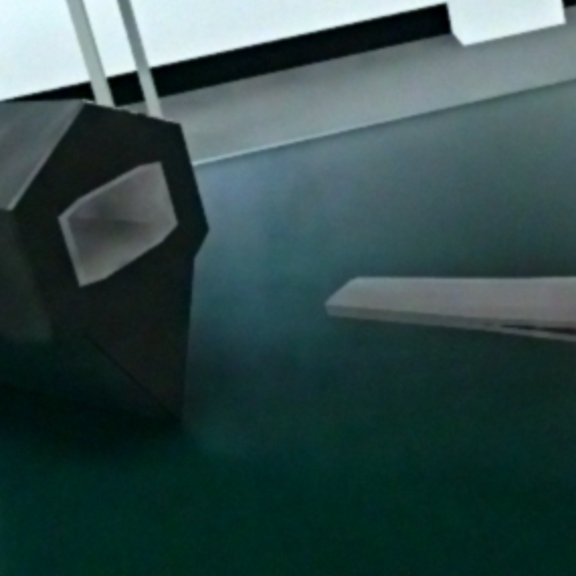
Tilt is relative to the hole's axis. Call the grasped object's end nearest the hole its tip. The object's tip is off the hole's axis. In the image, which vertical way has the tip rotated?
Down

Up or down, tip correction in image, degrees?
Up 3°

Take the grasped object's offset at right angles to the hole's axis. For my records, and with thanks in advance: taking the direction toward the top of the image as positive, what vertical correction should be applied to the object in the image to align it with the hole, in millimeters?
+6 mm

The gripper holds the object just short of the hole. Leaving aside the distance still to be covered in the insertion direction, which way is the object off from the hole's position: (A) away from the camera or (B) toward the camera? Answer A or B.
B

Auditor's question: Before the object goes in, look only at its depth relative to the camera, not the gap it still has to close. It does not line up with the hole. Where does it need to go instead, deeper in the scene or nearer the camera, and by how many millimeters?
Deeper in the scene, 1 mm

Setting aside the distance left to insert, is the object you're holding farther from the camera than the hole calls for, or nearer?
Nearer

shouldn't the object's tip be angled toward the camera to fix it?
yes

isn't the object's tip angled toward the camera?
no
